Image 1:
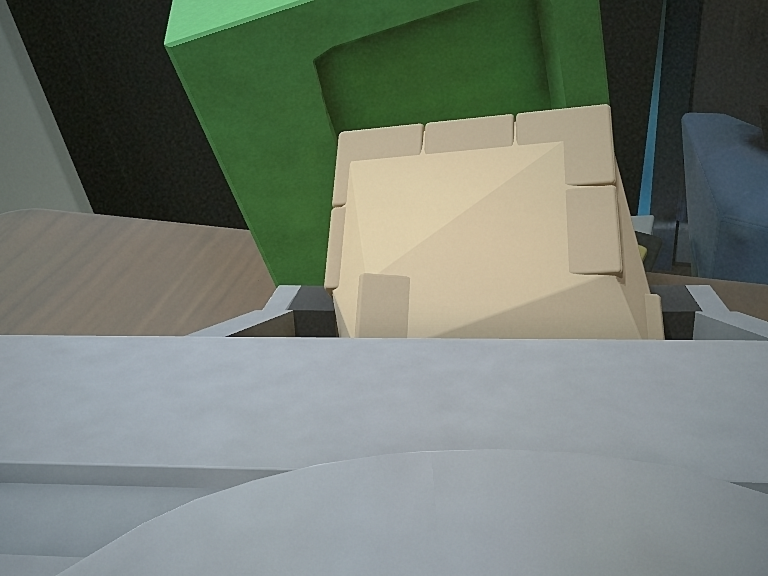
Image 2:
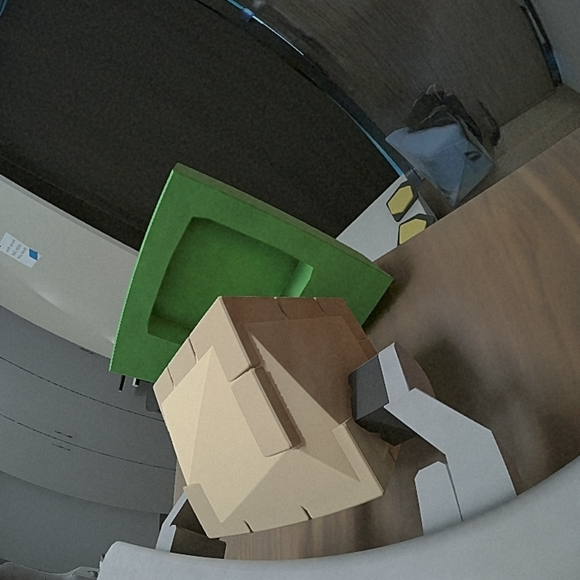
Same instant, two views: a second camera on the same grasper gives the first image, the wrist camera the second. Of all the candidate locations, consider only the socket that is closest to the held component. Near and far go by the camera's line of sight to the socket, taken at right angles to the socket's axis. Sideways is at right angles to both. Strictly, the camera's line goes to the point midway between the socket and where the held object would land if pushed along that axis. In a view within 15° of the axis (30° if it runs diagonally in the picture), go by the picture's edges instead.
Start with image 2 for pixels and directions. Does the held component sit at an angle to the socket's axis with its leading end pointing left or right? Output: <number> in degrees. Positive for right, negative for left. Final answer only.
-7.8
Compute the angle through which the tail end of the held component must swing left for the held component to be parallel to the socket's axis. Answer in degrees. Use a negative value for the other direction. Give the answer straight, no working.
7.8
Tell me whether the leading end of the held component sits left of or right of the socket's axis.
right
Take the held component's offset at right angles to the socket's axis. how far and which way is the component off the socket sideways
2.4 mm right
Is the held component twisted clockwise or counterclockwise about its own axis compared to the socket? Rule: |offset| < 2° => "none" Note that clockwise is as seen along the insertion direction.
none
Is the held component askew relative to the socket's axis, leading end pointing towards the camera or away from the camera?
towards
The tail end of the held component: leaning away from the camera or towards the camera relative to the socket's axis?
away
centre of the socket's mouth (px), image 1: [452, 126]
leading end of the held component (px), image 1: [486, 189]
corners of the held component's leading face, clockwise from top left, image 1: [338, 130], [610, 102], [610, 237], [398, 251]
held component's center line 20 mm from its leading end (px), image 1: [486, 267]
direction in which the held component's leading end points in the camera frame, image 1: [0.06, -0.91, 0.42]
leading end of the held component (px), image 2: [246, 343]
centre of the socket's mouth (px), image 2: [228, 301]
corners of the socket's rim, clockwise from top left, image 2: [190, 211], [317, 266], [257, 363], [143, 335]
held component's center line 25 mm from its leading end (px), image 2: [278, 408]
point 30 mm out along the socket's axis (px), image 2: [240, 346]
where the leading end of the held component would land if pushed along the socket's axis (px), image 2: [233, 299]
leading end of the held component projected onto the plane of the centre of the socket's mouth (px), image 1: [459, 131]
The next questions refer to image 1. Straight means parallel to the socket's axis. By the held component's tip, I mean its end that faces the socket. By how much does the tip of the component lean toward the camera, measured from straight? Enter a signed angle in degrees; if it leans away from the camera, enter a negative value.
21.4°
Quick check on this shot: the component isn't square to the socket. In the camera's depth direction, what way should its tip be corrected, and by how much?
Away from the camera, 21.4°
